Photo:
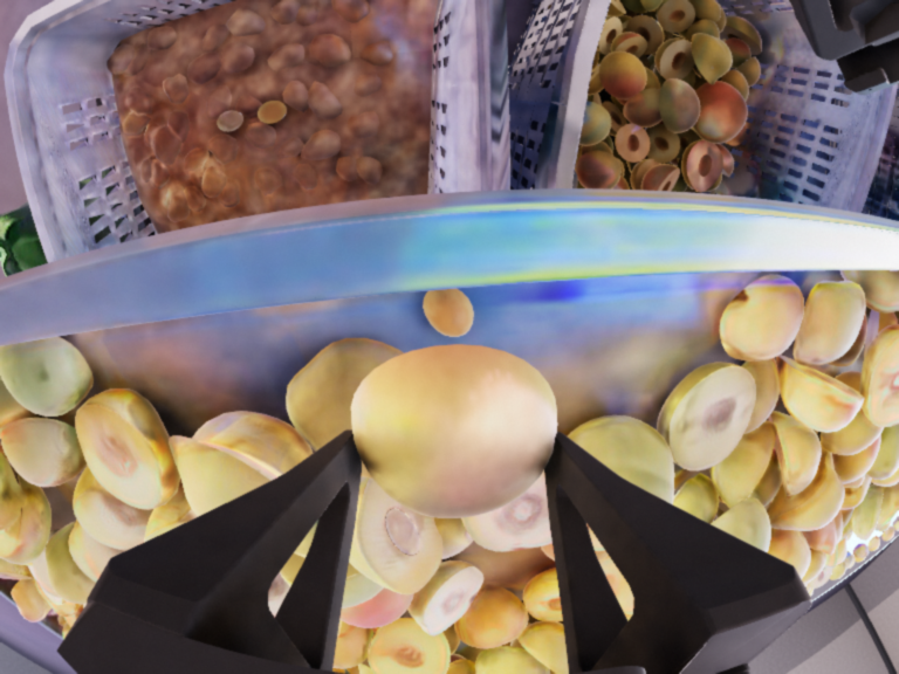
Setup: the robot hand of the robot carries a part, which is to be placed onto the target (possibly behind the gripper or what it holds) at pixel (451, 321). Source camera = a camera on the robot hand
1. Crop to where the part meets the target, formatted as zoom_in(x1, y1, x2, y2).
zoom_in(340, 260, 610, 530)
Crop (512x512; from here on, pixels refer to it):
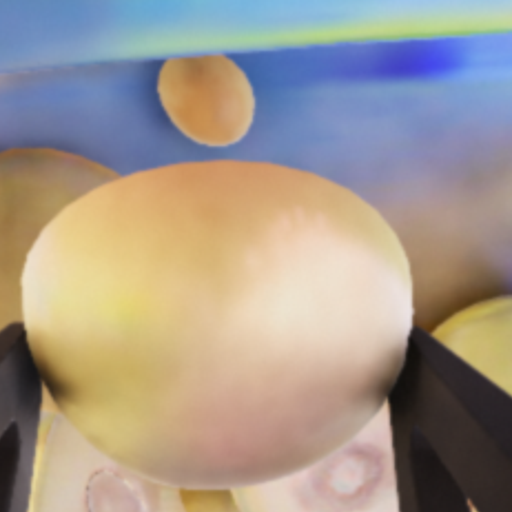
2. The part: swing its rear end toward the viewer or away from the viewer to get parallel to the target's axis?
Toward
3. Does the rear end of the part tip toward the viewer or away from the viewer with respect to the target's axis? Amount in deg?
6 degrees away
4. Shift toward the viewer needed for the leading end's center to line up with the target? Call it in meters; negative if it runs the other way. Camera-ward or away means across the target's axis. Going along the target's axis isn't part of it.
-0.0010
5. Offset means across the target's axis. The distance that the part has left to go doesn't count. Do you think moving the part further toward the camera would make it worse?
Yes
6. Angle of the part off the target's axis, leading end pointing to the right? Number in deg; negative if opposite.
+8
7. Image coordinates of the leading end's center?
[219, 306]
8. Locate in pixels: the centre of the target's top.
[211, 116]
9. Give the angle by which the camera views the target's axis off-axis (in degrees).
31
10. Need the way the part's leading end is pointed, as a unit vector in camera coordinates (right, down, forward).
[0.01, -0.64, 0.77]
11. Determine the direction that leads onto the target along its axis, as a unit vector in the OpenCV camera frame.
[-0.12, -0.53, 0.84]
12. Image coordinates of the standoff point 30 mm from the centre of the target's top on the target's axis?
[233, 207]
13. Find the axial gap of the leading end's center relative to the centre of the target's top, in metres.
0.0533
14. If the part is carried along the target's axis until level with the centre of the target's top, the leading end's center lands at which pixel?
[184, 117]
